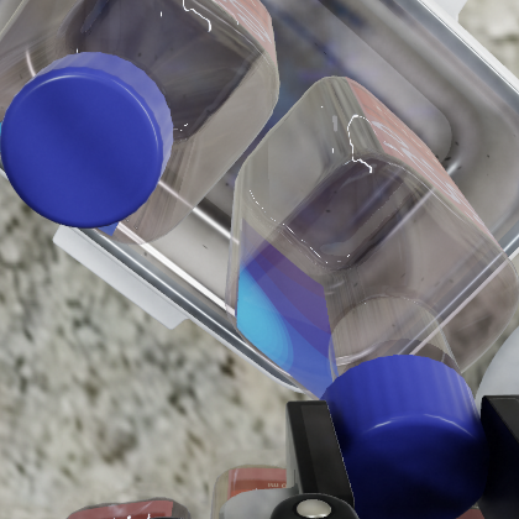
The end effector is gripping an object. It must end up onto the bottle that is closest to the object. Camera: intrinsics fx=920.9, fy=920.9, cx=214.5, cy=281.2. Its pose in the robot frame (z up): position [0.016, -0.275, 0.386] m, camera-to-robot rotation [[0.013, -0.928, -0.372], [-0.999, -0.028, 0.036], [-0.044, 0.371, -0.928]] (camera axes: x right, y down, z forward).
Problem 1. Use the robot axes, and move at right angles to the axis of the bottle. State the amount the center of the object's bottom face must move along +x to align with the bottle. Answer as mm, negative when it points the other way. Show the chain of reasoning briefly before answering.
Move right ≈ 2.2 mm, along [0.32, -0.95, 0.00]
Move to the far side ≈ -0.3 mm, along [-0.95, -0.32, 0.00]
x: 2.2 × 0.32 + -0.3 × -0.95 = 1.0 mm
Answer: +1.0

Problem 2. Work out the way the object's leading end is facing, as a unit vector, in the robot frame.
[0.20, 0.05, -0.98]

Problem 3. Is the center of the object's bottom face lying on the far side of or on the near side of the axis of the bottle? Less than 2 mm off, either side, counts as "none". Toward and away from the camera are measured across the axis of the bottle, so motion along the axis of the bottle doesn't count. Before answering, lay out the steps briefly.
Leading end at (394, 417), bottle at (399, 396)
Gap along the axis ≈ 6.6 mm
Pushed straight on, it lands at (389, 400)
Its miss has a component of 1.5 px to the far side
Scale that way ≈ 4.39 px/mm
Offset = 1.5 / 4.39 = 0.3 mm
Answer: none

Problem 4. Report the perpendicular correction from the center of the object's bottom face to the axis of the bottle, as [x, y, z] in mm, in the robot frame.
[1.0, -2.0, 0.0]

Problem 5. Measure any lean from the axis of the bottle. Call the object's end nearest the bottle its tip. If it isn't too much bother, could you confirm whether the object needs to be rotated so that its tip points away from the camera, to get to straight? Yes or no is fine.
Yes
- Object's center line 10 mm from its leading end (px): (403, 454)
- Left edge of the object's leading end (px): (316, 436)
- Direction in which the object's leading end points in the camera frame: [0.00, -0.55, 0.84]
